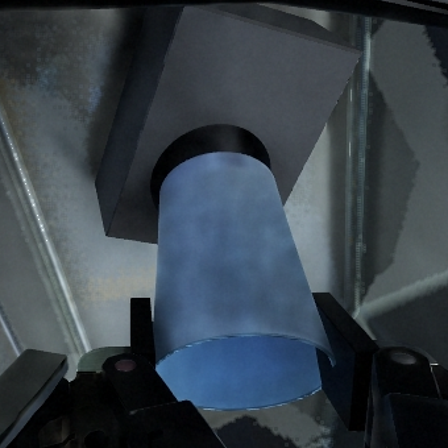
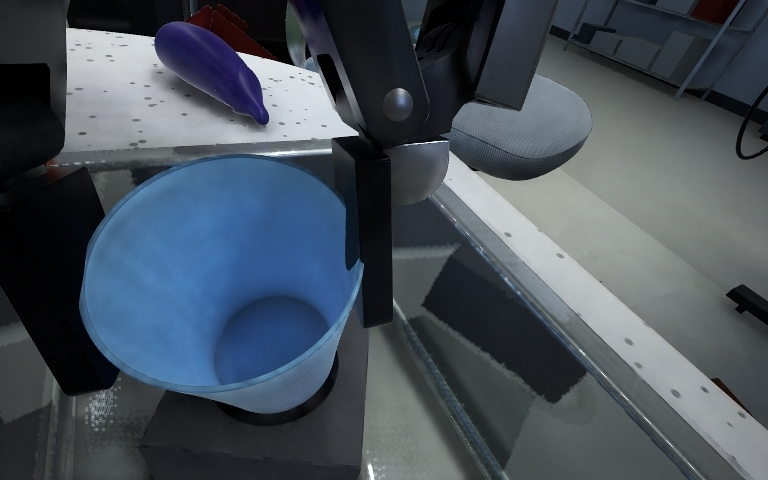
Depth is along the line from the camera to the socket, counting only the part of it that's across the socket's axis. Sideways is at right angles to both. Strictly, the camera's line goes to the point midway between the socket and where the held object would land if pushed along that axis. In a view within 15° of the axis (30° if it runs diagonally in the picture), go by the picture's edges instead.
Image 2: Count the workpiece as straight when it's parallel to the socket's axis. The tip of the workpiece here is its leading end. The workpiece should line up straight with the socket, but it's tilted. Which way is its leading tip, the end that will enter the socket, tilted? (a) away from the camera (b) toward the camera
a

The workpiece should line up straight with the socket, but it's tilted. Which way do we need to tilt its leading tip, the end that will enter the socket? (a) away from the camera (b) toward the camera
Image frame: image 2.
b

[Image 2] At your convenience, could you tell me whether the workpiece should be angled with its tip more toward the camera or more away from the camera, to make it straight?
Toward

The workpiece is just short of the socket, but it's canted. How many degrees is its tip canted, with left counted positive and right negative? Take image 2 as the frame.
-7.0°

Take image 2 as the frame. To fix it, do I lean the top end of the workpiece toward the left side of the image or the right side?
Right side

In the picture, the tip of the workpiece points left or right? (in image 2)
right
